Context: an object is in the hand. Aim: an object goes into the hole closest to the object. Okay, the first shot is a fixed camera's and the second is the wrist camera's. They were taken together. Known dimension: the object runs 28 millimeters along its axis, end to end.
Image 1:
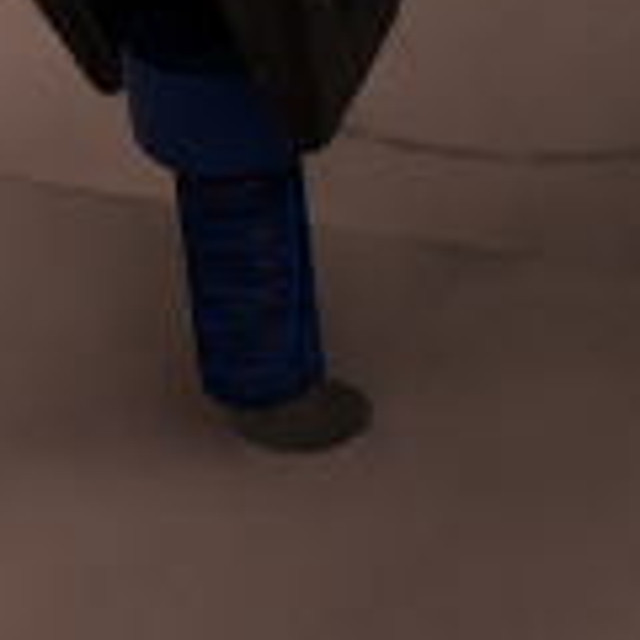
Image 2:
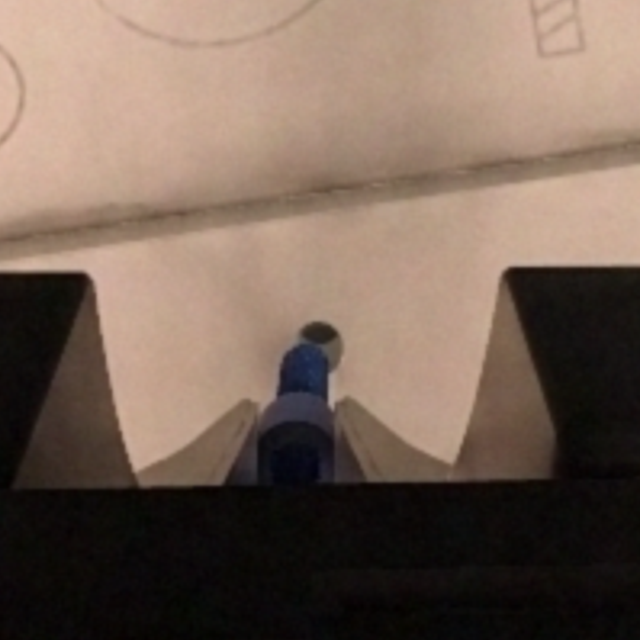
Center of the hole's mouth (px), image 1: (301, 413)
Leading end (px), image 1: (261, 371)
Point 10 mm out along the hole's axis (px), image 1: (293, 285)
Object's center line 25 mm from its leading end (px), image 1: (223, 60)
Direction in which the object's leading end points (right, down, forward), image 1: [0.11, 0.80, 0.59]
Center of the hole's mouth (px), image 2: (317, 349)
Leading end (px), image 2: (305, 366)
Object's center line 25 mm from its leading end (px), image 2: (295, 452)
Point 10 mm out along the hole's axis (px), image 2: (315, 373)
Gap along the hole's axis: 3.6 mm
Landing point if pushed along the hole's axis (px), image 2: (306, 357)
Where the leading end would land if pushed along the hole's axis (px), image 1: (264, 417)
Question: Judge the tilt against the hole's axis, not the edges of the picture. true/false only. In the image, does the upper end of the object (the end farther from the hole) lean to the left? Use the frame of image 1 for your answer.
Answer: true
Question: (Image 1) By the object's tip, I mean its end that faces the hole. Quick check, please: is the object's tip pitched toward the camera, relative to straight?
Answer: No
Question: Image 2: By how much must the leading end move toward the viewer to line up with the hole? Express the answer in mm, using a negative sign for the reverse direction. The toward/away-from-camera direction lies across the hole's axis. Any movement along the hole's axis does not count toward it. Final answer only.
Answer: 1.6
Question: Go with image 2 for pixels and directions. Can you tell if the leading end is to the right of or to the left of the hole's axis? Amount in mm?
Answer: Left, 1.8 mm
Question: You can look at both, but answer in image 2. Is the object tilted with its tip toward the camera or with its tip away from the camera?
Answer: It's tilted 4° with its tip toward the camera.
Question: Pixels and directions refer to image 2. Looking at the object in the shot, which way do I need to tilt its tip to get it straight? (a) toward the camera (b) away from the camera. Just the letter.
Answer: b
